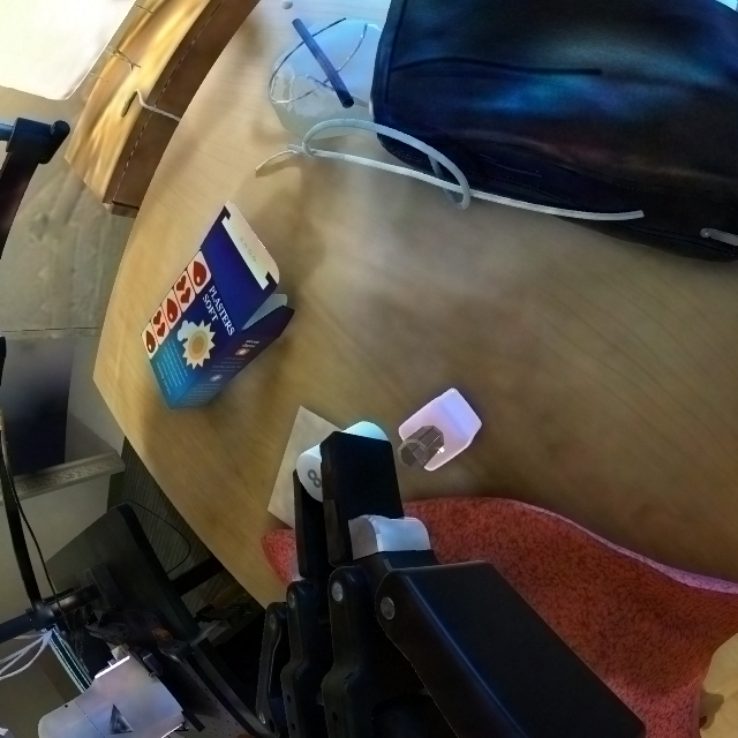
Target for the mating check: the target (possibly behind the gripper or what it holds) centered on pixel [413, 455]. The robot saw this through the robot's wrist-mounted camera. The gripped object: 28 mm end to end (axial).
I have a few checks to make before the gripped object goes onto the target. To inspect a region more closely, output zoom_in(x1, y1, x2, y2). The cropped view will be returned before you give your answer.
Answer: zoom_in(280, 340, 460, 520)
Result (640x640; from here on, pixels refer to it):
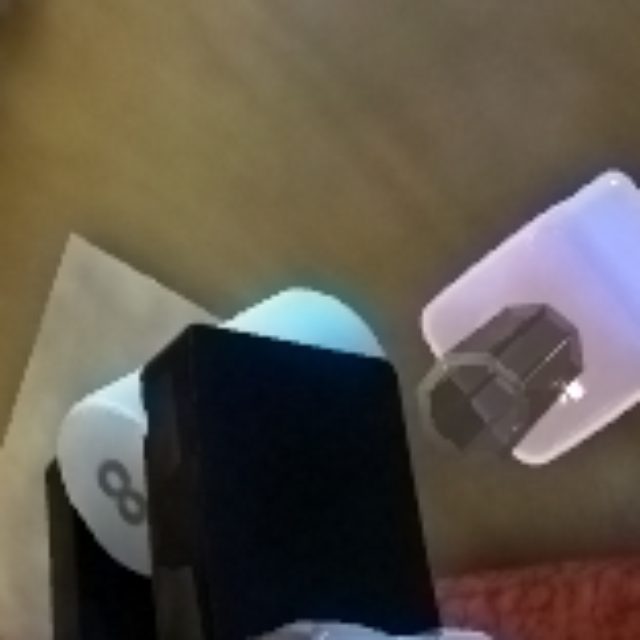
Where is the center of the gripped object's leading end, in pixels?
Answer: x=320, y=373
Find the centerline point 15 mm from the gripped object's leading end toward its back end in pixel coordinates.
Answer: x=220, y=434
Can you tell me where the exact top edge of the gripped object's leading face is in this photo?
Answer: x=312, y=289
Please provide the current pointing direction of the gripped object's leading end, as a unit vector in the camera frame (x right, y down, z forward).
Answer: [0.61, -0.23, 0.76]
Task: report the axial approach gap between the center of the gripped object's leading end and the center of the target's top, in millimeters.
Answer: 18.5 mm
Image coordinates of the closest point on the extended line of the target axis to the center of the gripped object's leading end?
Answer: x=411, y=465
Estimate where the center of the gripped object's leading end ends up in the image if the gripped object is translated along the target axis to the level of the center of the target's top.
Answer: x=391, y=327
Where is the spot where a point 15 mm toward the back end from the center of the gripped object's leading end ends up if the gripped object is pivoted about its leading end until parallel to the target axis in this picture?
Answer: x=248, y=418
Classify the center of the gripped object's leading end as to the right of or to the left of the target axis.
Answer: Left
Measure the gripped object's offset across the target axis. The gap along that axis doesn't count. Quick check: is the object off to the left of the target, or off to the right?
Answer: It's off to the left.
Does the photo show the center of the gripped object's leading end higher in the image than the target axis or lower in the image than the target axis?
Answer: Higher
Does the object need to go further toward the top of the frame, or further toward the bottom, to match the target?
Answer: Further toward the bottom
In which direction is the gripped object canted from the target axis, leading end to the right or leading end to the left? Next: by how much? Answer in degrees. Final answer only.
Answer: Right, 13°
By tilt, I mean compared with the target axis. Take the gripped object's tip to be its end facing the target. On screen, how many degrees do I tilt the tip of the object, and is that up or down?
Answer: 9°, down
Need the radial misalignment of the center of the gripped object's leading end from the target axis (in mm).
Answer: 12.8 mm
